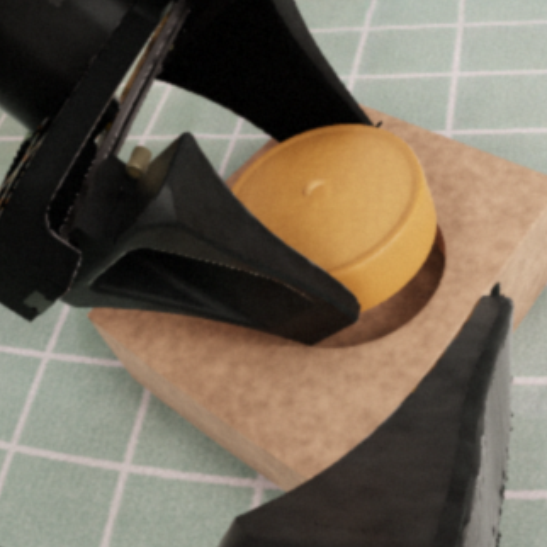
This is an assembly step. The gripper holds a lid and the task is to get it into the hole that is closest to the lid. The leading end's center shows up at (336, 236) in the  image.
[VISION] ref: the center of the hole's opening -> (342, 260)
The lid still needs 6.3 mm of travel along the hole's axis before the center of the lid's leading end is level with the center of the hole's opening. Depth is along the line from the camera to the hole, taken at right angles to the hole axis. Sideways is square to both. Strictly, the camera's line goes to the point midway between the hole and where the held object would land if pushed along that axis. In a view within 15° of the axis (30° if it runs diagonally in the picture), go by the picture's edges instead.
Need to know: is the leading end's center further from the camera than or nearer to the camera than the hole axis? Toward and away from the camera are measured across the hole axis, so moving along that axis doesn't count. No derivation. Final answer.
further
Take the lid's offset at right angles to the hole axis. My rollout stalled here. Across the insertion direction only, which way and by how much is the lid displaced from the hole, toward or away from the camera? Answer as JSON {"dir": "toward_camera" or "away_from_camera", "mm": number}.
{"dir": "away_from_camera", "mm": 4}
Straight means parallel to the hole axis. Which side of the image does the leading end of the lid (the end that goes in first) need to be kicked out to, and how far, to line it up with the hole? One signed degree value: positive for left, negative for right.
6.3°
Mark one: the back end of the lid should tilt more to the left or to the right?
right
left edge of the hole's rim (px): (243, 289)
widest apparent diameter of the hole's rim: 206 px
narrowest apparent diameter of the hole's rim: 159 px
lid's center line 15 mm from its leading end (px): (320, 202)
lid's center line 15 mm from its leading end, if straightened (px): (326, 202)
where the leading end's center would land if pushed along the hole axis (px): (341, 249)
